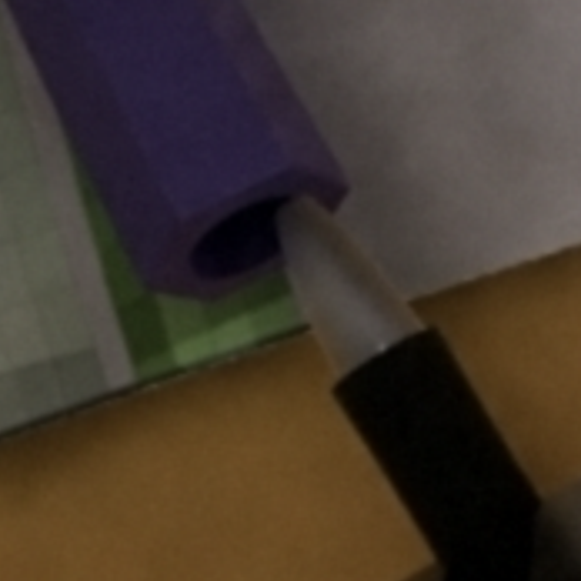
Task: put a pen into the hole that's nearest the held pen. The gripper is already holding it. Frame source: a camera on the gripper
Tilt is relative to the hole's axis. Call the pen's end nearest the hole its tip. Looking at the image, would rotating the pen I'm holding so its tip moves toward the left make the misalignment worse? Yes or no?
Yes

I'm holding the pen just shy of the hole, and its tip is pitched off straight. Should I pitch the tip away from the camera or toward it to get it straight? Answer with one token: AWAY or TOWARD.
AWAY

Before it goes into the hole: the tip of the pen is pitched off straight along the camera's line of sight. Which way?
Toward the lens

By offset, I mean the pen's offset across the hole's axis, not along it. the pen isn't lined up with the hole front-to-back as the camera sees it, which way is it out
forward, toward the camera

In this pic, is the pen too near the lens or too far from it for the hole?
Too near

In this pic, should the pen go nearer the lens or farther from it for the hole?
Farther

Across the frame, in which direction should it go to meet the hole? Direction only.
left

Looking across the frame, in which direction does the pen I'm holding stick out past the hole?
To the right.

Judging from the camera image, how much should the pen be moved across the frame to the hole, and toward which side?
5.0 mm toward the left
